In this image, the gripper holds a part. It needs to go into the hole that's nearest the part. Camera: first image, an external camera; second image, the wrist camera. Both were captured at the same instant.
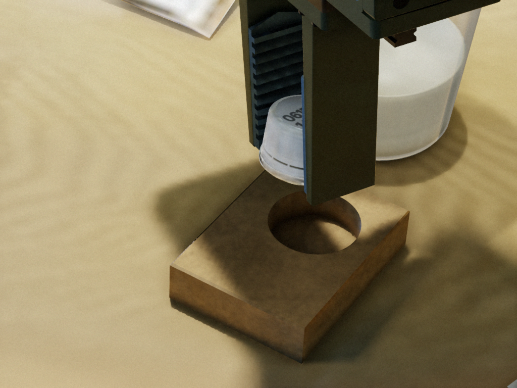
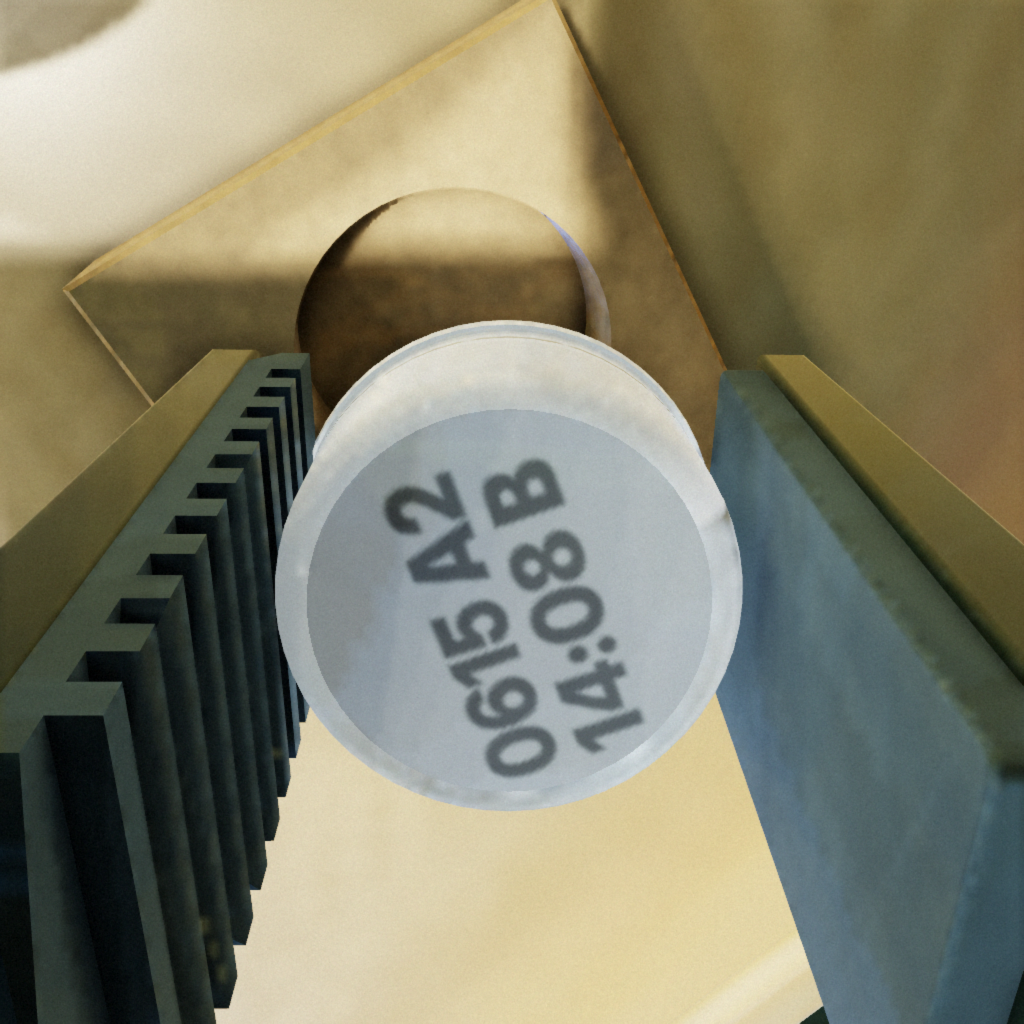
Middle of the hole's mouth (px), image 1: [314, 221]
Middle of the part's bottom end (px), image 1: [305, 164]
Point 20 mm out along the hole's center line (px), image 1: [318, 179]
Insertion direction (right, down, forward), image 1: [-0.04, 0.74, 0.67]
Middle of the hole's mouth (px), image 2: [456, 353]
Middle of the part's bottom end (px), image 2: [506, 523]
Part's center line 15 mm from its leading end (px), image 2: [508, 584]
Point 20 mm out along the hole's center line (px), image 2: [482, 414]
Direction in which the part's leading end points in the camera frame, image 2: [-0.02, -0.26, 0.97]
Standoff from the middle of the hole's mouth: 29.5 mm
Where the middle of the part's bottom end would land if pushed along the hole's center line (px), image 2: [463, 408]
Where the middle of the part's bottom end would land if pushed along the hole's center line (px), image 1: [300, 228]
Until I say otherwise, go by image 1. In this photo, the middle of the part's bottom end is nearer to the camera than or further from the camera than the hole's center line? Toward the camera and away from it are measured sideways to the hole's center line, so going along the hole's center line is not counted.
Nearer
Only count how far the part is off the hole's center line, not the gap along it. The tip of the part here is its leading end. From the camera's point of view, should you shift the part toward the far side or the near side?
The far side
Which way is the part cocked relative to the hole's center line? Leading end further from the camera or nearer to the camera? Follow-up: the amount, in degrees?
Nearer, 12 deg
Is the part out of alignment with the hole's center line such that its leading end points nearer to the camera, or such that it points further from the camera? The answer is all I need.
Nearer
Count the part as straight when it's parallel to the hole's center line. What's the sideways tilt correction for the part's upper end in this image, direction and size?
Left, 3°
